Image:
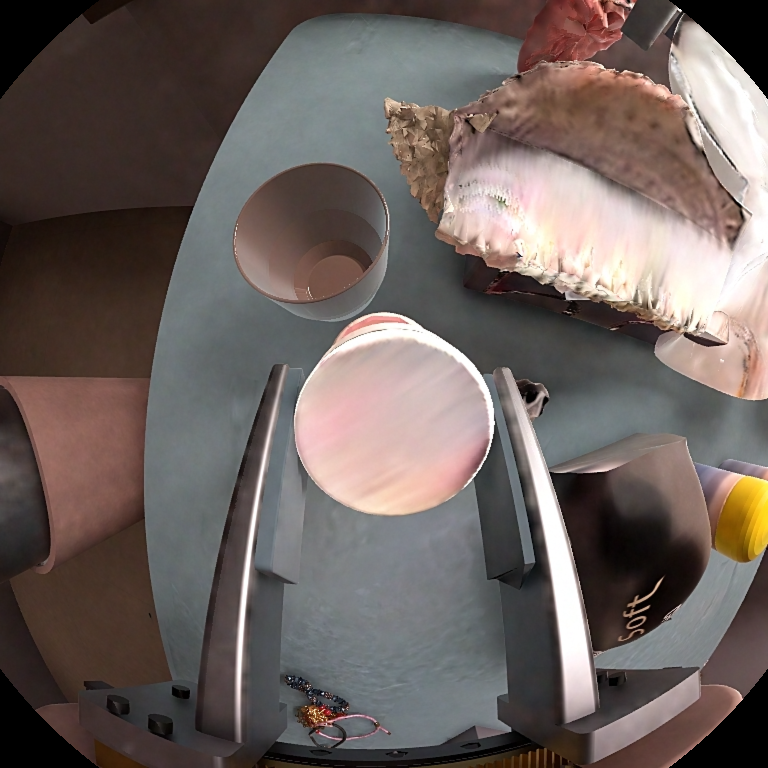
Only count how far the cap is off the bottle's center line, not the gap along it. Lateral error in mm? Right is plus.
2 mm
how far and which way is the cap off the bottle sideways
2 mm right
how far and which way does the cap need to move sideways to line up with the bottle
2 mm left
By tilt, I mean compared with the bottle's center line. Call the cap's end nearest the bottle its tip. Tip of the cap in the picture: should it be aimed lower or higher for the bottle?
lower
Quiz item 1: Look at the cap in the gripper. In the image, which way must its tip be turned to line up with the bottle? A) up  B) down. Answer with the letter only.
B
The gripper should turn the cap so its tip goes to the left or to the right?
So the tip goes to the right.
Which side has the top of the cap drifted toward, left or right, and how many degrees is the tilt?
Right, 3°
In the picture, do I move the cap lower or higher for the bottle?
Move it higher in the picture.
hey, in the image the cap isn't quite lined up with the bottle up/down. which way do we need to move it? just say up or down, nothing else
up
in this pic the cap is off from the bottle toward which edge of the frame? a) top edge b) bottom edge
b
